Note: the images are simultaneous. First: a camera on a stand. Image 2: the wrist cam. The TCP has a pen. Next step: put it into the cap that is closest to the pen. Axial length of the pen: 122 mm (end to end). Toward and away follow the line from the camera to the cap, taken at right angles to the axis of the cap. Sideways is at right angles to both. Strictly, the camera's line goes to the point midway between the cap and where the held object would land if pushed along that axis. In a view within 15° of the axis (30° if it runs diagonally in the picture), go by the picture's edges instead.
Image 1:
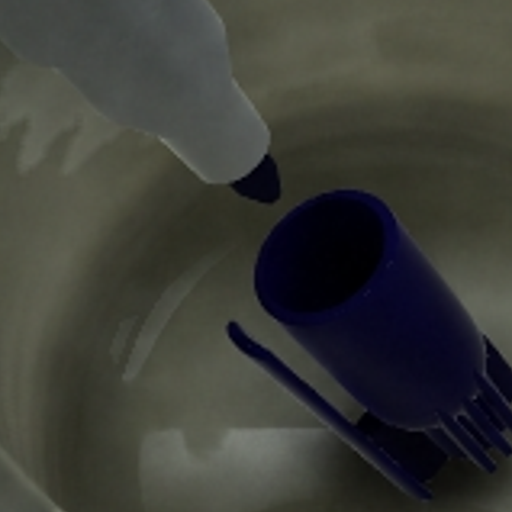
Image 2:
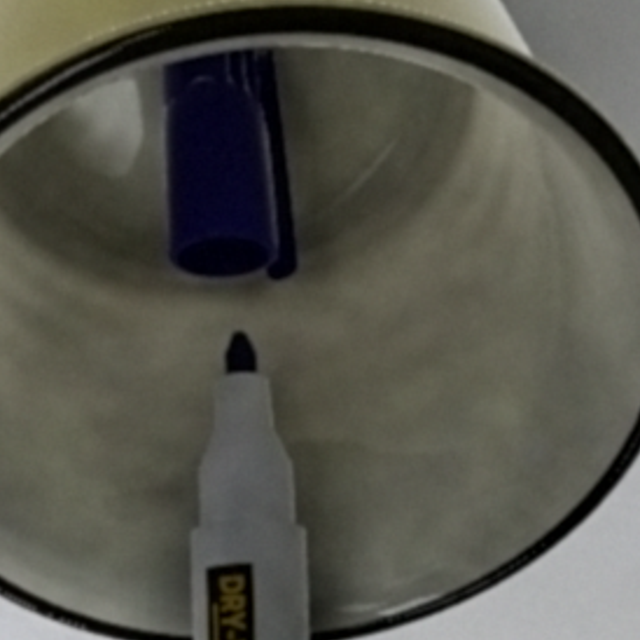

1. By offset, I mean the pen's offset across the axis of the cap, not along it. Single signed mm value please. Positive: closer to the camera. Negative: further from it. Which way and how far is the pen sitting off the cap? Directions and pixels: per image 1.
2.3
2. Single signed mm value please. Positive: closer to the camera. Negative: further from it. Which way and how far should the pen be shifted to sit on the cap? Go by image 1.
-2.3
